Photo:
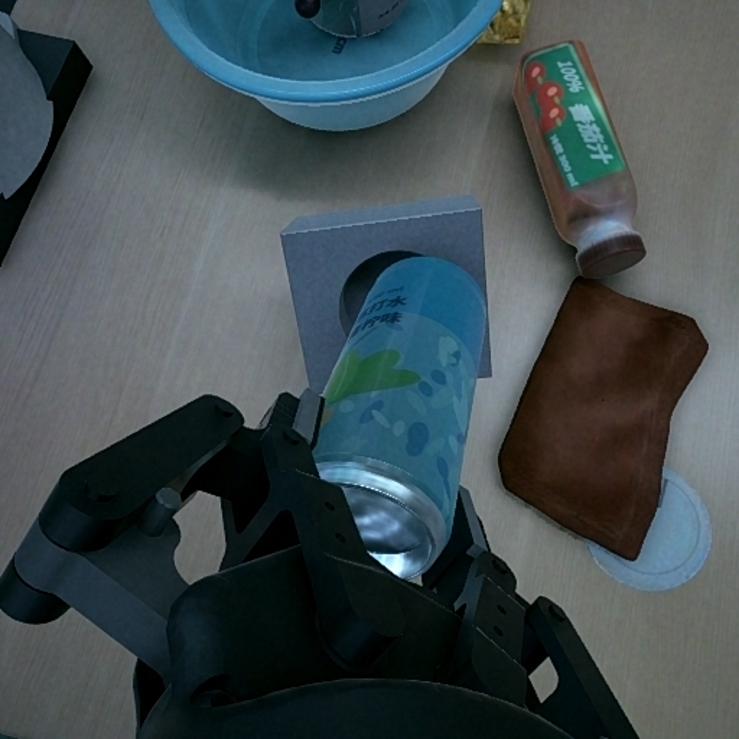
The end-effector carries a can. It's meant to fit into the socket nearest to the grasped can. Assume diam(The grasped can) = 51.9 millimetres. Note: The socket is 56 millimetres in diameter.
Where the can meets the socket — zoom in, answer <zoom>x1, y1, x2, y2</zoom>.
<zoom>160, 170, 570, 580</zoom>
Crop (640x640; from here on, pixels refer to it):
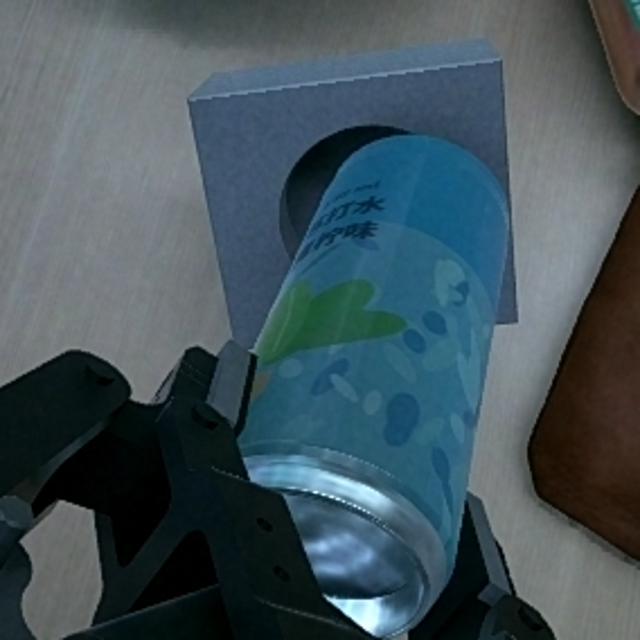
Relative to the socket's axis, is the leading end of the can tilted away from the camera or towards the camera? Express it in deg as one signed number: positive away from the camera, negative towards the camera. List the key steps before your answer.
If it were straight, the can would be seen about 18° from end-on
It's seen about 34° from end-on
Its tail end leans 34 - 18 = 16° away from the camera, so its leading end points towards the camera
Answer: -16
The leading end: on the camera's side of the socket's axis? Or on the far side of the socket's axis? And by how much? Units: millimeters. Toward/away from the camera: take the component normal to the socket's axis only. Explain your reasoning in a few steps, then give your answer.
Leading end at (417, 216), socket at (372, 218)
Gap along the axis ≈ 14.8 mm
Pushed straight in, it lands at (415, 200)
Its miss has a component of 16.9 px towards the camera
Scale that way ≈ 3.25 px/mm
Offset = 16.9 / 3.25 = 5.2 mm
Answer: camera's side, 5.2 mm
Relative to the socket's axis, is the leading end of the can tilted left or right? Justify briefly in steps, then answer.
Leading end at (417, 216)
50 mm back along its center line: (381, 329)
If it were straight, that would be at (423, 281)
The difference has a component of 42.1 px left
At about 4.28 px/mm, that's 42.1 / 4.28 = 9.8 mm
Its tail end leans asin(9.8 / 50) = 11° that way, so its leading end points right
Answer: right
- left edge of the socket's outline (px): (278, 221)
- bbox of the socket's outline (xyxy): [279, 125, 467, 305]
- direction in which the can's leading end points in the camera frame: [0.24, -0.62, 0.75]
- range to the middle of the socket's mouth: 27.8 cm
